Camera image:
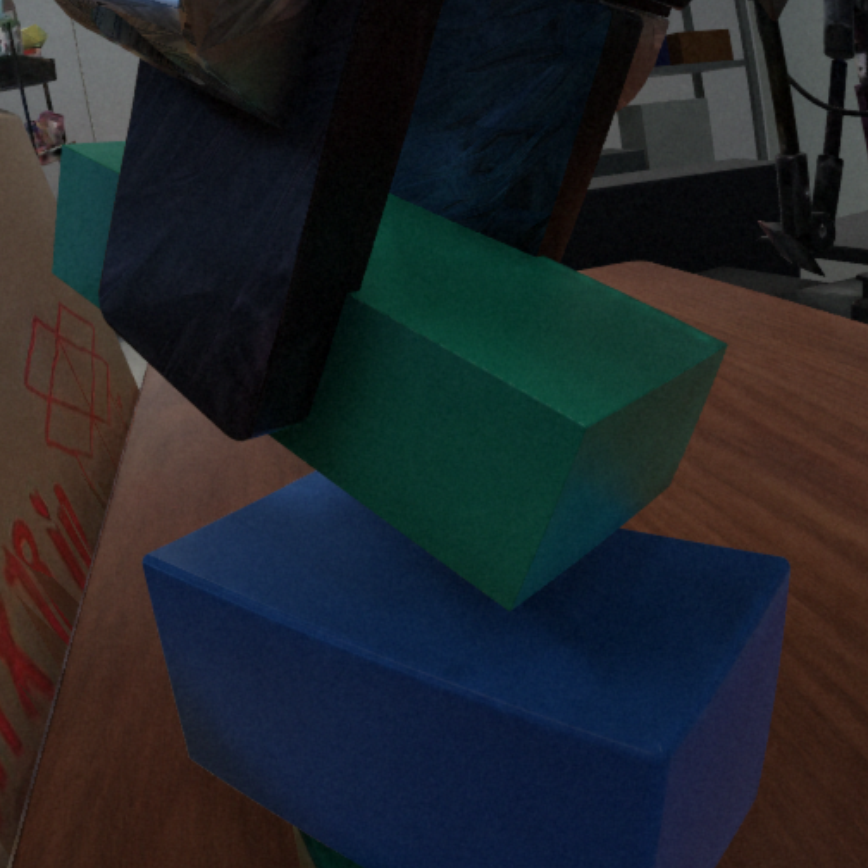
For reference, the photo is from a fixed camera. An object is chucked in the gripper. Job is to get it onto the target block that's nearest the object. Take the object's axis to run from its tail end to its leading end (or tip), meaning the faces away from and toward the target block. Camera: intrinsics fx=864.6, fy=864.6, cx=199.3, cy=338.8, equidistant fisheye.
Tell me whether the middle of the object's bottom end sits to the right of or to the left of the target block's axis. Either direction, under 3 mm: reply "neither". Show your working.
Leading end at [337, 371], target block at [440, 565]
Gap along the axis ≈ 17.9 mm
Pushed straight on, it lands at [360, 539]
Its miss has a component of 76.2 px left
Scale that way ≈ 10.24 px/mm
Offset = 76.2 / 10.24 = 7.4 mm
Final answer: Left
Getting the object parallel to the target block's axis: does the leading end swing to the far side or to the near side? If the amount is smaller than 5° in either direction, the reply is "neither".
Near side
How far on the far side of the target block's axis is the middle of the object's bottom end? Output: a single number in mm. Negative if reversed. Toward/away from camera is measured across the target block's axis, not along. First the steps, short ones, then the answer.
Leading end at [337, 371], target block at [440, 565]
Gap along the axis ≈ 17.9 mm
Pushed straight on, it lands at [360, 539]
Its miss has a component of 35.5 px to the far side
Scale that way ≈ 4.7 px/mm
Offset = 35.5 / 4.7 = 7.6 mm
Final answer: +7.6
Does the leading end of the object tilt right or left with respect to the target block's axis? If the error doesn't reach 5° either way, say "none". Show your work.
Leading end at [337, 371]
10 mm back along its center line: [359, 274]
If it were straight, that would be at [320, 268]
The difference has a component of 37.4 px right
At about 10.86 px/mm, that's 37.4 / 10.86 = 3.4 mm
Its tail end leans asin(3.4 / 10) = 20° that way, so its leading end points left
Final answer: Left
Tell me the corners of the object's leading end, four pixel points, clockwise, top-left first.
[51, 273], [243, 246], [669, 487], [509, 613]
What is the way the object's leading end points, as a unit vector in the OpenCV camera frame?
[-0.14, 0.89, 0.43]
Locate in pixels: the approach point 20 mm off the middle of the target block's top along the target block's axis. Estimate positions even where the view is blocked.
[418, 359]
